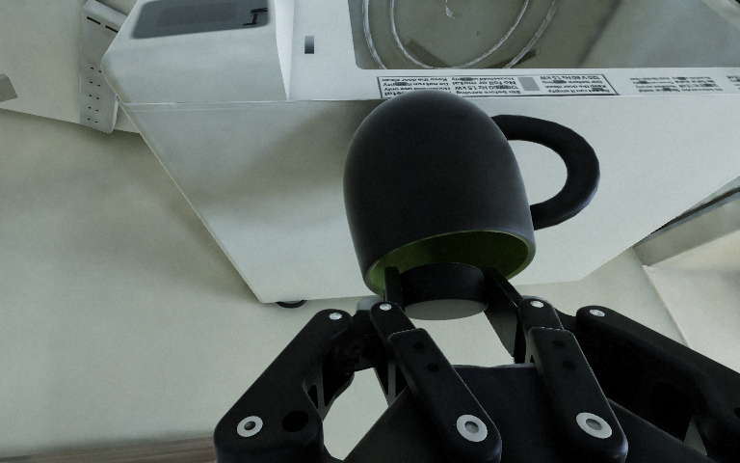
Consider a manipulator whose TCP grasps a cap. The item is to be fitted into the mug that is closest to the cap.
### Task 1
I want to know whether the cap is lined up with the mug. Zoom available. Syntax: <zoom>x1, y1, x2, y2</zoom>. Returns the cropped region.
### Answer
<zoom>250, 83, 630, 463</zoom>
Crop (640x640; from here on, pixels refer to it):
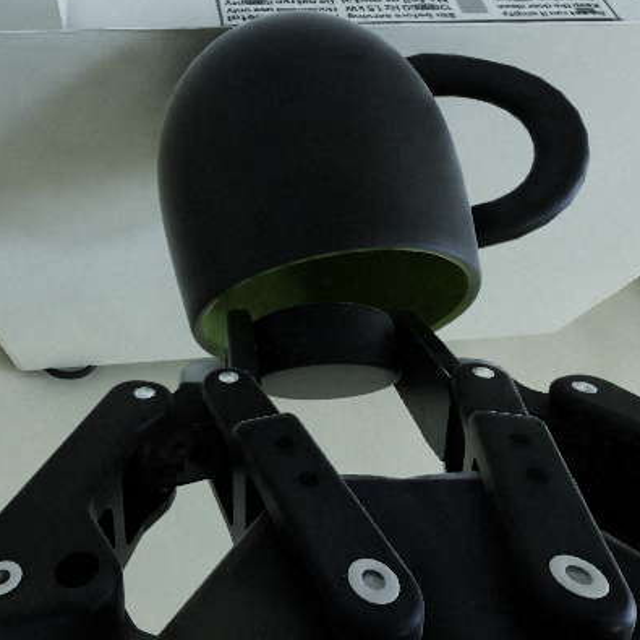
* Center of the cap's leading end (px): (317, 327)
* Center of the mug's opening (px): (332, 319)
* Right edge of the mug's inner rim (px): (469, 293)
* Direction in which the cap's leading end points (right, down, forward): [0.00, -0.88, 0.47]
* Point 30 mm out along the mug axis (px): (354, 415)
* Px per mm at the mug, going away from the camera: 1.2
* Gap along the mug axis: 5 mm
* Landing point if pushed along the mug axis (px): (314, 312)
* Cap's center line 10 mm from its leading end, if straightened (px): (324, 359)
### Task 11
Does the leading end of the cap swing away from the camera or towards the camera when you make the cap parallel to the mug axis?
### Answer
Away
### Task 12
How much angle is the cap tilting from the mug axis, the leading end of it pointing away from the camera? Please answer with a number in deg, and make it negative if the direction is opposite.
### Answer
-2
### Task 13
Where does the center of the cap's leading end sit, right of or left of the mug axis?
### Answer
Left
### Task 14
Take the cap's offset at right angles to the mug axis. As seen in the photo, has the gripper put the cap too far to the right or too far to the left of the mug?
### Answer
It has put it too far to the left.
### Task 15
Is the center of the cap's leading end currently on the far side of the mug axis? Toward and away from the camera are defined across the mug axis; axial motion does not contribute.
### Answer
No
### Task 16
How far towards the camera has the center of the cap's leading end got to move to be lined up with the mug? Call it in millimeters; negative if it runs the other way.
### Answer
-8
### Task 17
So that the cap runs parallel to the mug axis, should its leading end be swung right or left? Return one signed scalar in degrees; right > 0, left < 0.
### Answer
-6
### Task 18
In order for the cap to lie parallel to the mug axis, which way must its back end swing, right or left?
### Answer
Right
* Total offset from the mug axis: 10 mm
